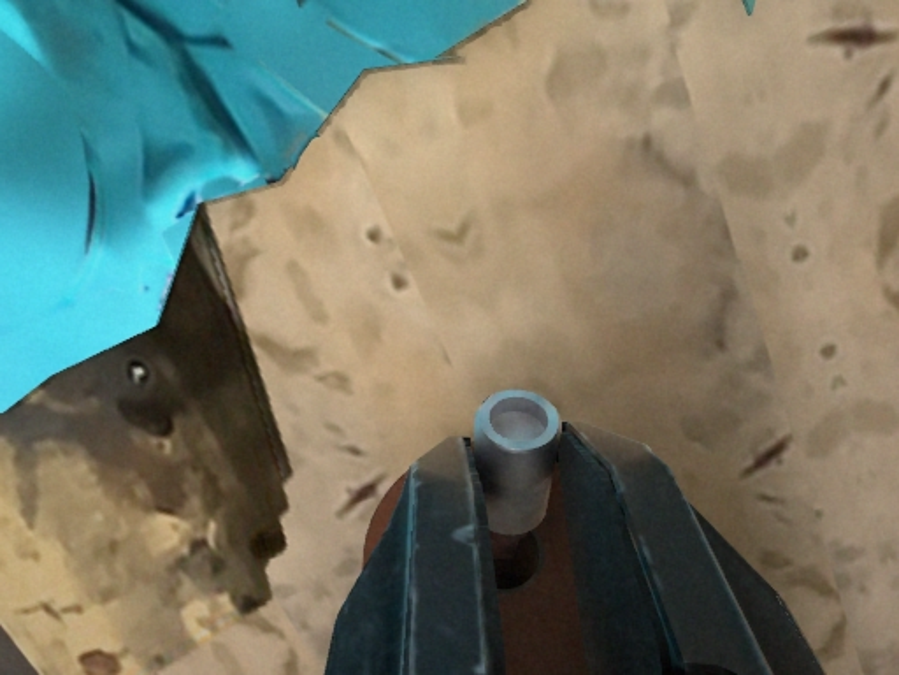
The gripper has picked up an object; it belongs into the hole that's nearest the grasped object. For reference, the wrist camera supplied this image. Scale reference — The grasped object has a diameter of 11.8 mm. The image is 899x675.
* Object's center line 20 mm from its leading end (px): [510, 485]
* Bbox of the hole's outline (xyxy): [463, 518, 539, 589]
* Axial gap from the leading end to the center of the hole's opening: 0.0063 m
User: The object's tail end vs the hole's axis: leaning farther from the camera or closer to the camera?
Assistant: Farther
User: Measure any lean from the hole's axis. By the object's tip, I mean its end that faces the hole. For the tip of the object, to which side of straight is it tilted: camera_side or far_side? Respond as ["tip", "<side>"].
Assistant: ["tip", "camera_side"]
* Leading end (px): [501, 557]
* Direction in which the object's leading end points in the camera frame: [-0.02, 0.74, 0.67]
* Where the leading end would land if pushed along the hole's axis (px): [499, 574]
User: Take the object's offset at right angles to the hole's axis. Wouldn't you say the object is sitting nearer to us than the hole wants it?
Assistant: Yes
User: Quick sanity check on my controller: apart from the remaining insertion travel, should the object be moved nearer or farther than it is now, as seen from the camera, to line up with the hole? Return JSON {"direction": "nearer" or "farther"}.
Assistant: {"direction": "farther"}
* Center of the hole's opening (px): [501, 552]
